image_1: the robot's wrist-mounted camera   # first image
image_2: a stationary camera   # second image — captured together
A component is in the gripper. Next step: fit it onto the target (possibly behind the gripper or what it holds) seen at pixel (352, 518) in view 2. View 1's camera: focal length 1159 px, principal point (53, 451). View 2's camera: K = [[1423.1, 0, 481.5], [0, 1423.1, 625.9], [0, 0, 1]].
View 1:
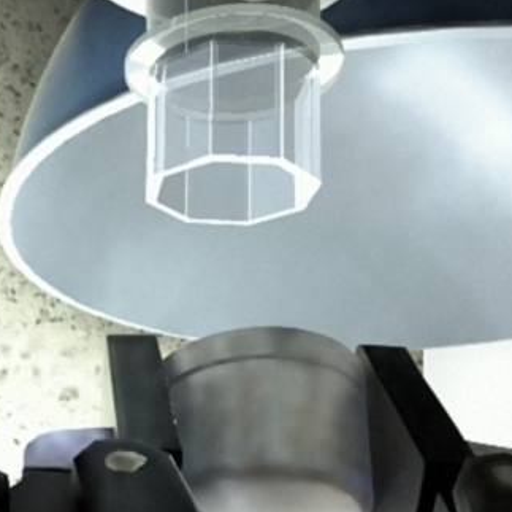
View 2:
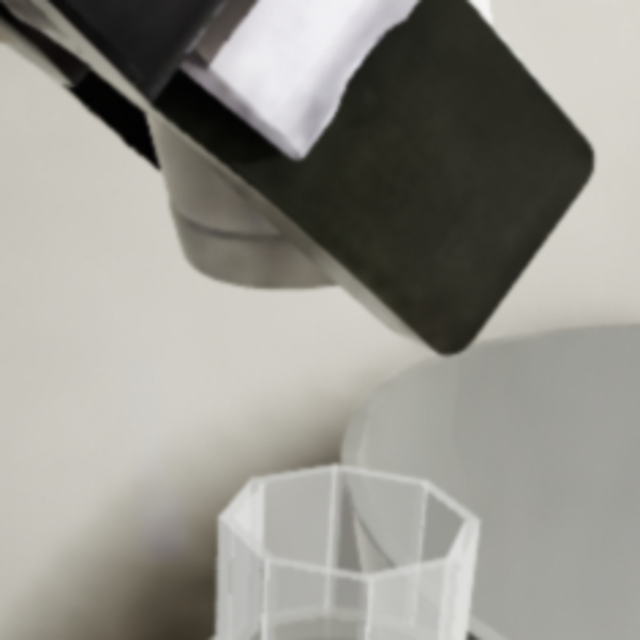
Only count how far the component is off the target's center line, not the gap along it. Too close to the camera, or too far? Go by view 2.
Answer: Too far.
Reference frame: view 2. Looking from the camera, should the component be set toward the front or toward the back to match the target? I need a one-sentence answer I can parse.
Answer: It should be set toward the front.
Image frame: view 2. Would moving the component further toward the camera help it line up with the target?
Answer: Yes
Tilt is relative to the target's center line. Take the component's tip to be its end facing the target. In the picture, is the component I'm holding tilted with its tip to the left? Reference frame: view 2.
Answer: No
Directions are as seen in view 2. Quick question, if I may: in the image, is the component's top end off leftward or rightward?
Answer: It is off 16° leftward.
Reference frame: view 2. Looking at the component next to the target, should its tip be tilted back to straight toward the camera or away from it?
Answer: Its tip should be tilted back toward the camera.
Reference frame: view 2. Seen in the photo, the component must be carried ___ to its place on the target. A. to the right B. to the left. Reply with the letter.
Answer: A
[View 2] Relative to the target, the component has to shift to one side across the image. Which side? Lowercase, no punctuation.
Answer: right
